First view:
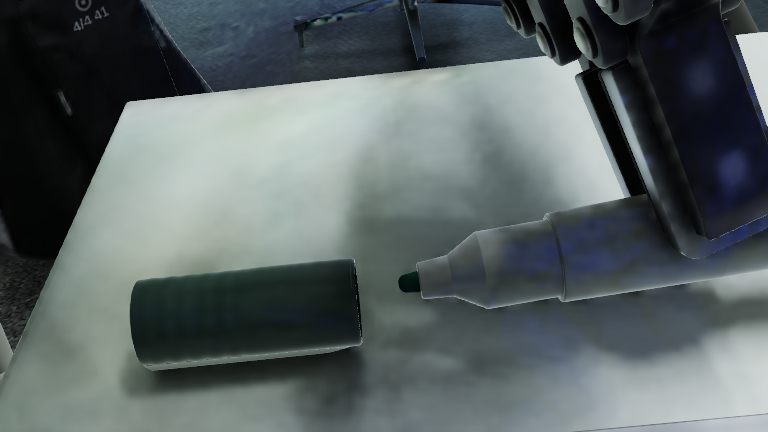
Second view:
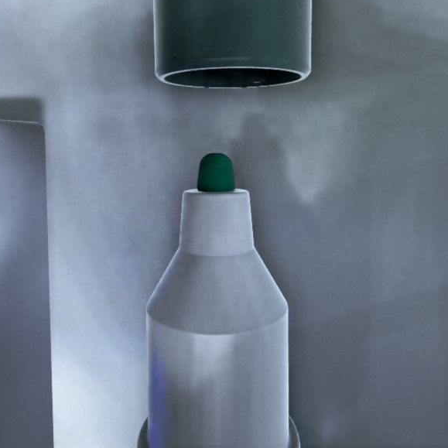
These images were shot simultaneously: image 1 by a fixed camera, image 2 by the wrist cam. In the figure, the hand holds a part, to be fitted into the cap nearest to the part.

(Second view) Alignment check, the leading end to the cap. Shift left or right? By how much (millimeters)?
1.9 mm right
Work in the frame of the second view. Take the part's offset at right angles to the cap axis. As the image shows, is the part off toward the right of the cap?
No
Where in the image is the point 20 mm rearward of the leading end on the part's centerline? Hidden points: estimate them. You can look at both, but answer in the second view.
(217, 338)
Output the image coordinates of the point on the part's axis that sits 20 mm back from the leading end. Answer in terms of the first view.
(501, 266)
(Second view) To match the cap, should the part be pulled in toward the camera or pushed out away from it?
Pushed out
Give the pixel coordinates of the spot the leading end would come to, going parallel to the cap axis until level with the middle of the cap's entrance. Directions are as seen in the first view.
(356, 288)
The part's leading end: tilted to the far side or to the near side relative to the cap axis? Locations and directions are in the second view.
far side
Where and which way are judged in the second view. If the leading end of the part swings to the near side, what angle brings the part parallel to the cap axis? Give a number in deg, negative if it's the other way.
4
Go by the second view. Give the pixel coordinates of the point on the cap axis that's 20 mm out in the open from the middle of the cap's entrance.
(232, 252)
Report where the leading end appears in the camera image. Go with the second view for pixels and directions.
(215, 152)
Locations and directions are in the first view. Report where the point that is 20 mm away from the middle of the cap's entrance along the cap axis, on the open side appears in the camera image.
(460, 290)
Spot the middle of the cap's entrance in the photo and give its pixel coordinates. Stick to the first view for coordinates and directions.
(358, 301)
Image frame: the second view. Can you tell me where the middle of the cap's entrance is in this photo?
(232, 79)
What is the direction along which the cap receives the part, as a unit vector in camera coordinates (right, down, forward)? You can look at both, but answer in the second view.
[-0.01, -1.00, -0.10]
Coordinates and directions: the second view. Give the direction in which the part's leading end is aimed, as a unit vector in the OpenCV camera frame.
[-0.01, -1.00, -0.02]
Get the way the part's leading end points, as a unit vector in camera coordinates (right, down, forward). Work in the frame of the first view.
[-0.99, 0.17, 0.01]
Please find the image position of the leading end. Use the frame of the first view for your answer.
(398, 284)
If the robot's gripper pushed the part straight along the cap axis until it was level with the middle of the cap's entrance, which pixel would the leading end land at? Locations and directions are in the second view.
(215, 75)
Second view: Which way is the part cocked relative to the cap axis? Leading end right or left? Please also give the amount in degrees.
0 deg
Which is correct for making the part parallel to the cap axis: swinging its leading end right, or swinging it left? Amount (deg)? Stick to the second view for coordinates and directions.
0 deg
